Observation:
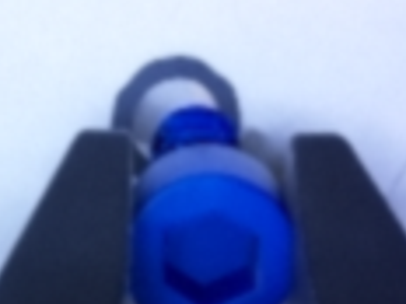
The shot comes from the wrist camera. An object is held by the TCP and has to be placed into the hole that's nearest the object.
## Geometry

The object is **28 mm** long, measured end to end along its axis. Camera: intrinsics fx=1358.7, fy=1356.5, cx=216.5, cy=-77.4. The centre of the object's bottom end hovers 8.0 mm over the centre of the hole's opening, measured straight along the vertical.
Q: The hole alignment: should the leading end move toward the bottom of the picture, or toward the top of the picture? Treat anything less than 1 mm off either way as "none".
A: none

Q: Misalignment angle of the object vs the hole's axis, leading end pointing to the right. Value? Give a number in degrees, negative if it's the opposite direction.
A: 13

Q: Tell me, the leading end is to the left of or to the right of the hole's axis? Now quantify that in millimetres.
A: left, 0.3 mm

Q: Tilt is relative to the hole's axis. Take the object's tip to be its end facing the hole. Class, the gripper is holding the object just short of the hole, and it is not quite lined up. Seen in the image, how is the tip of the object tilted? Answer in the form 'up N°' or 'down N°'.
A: up 2°

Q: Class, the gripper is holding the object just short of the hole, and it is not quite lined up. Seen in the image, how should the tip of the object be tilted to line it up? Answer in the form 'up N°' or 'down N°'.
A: down 2°
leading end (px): (195, 146)
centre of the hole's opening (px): (176, 123)
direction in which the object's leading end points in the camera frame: [-0.05, -0.12, 0.99]
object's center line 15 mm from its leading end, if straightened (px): (243, 191)
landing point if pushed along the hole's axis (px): (173, 126)
